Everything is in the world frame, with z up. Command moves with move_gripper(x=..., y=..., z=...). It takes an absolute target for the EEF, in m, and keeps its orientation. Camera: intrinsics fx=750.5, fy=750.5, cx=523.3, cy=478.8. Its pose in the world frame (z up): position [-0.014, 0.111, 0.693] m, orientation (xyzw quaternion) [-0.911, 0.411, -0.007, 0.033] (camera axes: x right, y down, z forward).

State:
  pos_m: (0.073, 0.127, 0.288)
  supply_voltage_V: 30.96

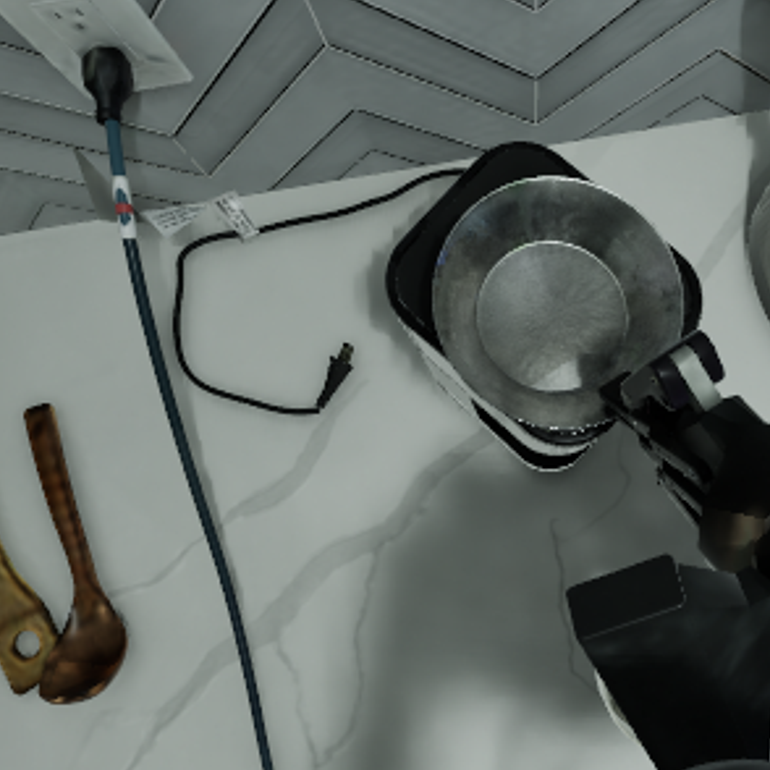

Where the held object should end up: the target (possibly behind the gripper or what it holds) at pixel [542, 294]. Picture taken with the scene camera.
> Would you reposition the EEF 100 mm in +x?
move_gripper(x=0.173, y=0.127, z=0.288)
